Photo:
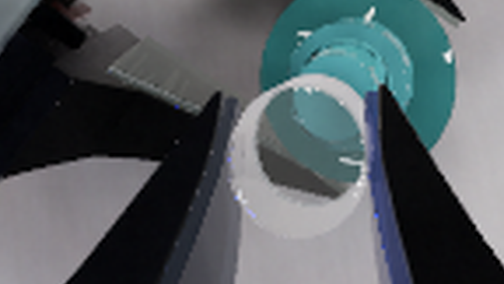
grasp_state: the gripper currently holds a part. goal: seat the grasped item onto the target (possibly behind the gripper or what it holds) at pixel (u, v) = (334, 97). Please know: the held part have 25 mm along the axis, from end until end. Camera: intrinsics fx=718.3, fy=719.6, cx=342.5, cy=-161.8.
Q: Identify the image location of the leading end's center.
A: (313, 139)
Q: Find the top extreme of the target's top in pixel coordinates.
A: (334, 52)
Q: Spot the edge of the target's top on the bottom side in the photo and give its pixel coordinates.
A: (334, 143)
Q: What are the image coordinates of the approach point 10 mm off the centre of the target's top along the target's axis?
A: (326, 104)
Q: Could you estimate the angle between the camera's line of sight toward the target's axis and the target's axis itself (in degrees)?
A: 9.2 degrees
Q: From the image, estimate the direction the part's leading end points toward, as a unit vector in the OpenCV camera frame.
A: [0.05, 0.29, 0.96]
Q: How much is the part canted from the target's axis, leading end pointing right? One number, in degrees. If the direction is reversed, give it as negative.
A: -3.5
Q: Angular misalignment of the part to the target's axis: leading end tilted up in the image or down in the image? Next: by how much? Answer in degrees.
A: down, 3.5 degrees
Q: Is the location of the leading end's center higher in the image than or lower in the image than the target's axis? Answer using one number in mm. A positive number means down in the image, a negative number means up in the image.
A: 6
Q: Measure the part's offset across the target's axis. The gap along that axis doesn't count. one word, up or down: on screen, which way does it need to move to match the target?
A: up
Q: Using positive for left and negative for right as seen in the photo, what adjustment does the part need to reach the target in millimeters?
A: -3 mm
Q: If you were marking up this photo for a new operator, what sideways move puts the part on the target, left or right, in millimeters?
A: Right, 3 mm
